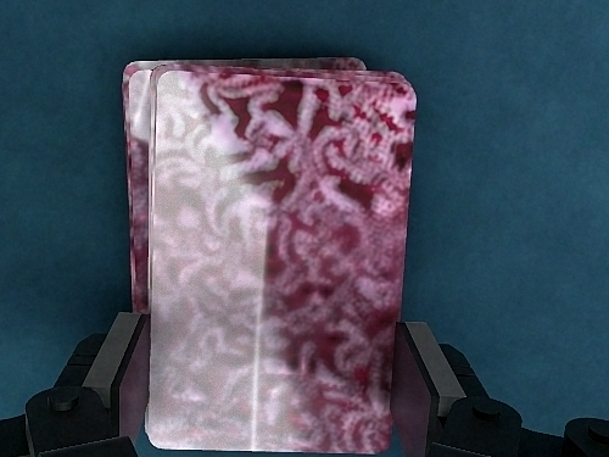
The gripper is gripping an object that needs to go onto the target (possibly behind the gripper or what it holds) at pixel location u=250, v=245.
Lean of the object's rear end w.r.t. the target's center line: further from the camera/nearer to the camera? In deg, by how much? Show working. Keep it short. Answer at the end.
Leading end at x=274, y=259
10 mm back along its center line: x=275, y=269
If it were straight, that would be at x=280, y=274
The difference has a component of 7.0 px nearer to the camera
At about 4.25 px/mm, that's 7.0 / 4.25 = 1.6 mm
Its rear end leans asin(1.6 / 10) = 9° that way, so its leading end points further from the camera
Final answer: nearer, 9°

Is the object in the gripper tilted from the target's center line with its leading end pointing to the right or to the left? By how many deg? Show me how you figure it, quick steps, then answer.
Leading end at x=274, y=259
10 mm back along its center line: x=275, y=269
If it were straight, that would be at x=280, y=274
The difference has a component of 3.4 px to the left
At about 4.59 px/mm, that's 3.4 / 4.59 = 0.7 mm
Its rear end leans asin(0.7 / 10) = 4° that way, so its leading end points to the right
Final answer: right, 4°

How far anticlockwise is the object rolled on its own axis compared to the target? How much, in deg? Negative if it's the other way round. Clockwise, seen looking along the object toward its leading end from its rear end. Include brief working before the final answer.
Across its leading end, its midline runs from x=148, y=256 to x=398, y=261
Matched to the target, that would run from x=148, y=259 to x=398, y=259
So it's rolled about 1° clockwise
Final answer: -1
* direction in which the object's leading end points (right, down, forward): [-0.05, -0.14, 0.99]
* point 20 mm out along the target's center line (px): x=259, y=274
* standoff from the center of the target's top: 12.3 mm
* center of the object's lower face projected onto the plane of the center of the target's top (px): x=267, y=242
